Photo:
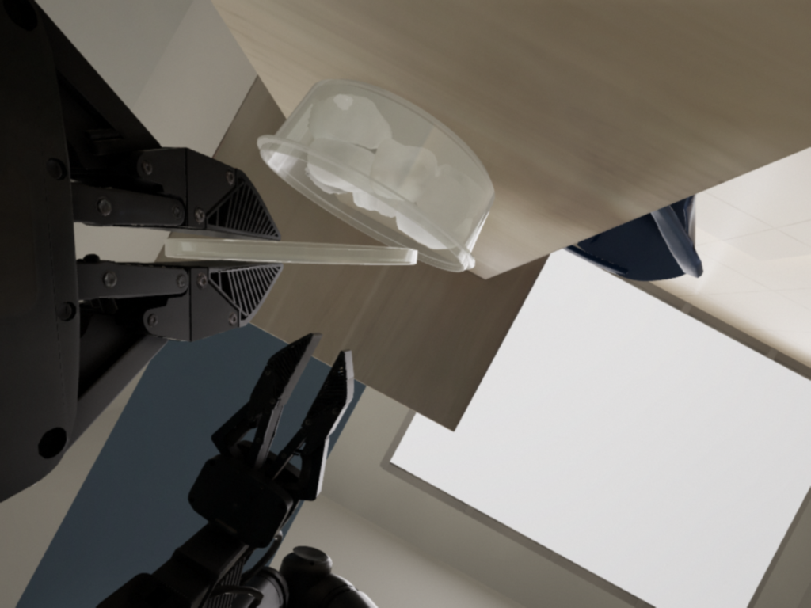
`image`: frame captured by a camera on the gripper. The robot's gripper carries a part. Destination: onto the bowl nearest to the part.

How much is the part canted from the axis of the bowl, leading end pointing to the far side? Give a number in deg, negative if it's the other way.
-1

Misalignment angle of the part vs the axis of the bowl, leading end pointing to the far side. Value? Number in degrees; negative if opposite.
-1

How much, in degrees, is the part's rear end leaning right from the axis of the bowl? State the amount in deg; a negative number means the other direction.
27

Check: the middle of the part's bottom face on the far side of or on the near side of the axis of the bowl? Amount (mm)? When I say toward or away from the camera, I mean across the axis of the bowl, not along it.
Can't tell exactly from this view: probably between 6 mm to the far side and 23 mm to the far side. A closer look or another angle would help.
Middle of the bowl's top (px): [365, 218]
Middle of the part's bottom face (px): [300, 245]
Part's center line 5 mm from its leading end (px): [300, 252]
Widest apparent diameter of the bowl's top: 238 px
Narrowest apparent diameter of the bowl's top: 37 px
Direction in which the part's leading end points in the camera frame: [0.04, -0.99, -0.12]
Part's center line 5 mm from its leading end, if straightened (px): [297, 252]
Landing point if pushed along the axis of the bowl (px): [326, 198]
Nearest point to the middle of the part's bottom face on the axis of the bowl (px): [339, 266]
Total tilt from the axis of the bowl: 27 deg
